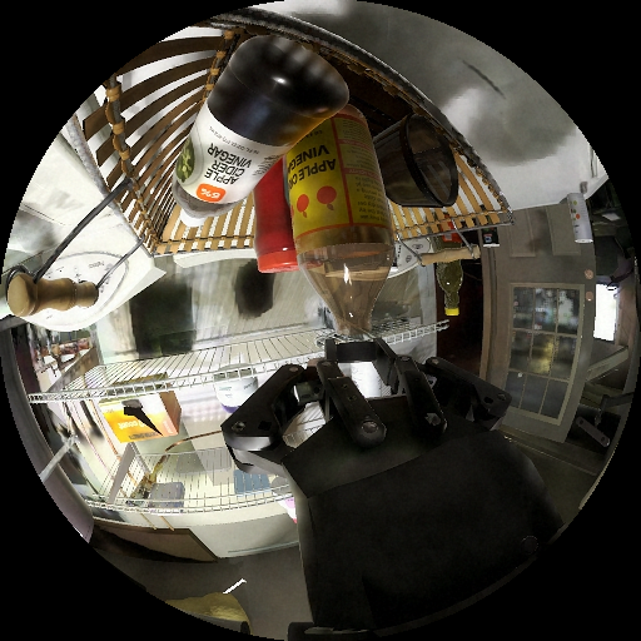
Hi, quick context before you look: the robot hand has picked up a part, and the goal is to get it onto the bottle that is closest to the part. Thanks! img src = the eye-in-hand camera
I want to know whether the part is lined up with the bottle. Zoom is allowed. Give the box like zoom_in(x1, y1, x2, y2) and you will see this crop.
zoom_in(300, 280, 430, 410)
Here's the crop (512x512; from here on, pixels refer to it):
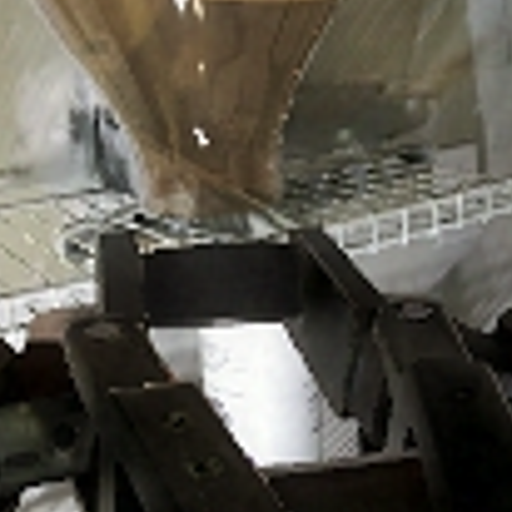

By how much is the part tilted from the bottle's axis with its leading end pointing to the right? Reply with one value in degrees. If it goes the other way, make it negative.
0

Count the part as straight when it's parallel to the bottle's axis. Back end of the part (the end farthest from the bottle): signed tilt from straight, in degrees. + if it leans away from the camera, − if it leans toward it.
-20°

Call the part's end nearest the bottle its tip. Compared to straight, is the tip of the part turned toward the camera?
No

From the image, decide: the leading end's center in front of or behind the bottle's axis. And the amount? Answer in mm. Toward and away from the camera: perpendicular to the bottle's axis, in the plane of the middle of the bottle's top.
Hard to tell from this view: somewhere between 7.0 mm in front and 11.0 mm behind. I'd look again from closer, or from another side.

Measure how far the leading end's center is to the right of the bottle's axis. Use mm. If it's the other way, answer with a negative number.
0.7
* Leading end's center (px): x=218, y=249
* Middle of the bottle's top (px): x=211, y=201
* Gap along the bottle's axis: 8.4 mm
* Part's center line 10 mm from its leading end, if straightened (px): x=221, y=301
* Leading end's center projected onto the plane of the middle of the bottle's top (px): x=215, y=204
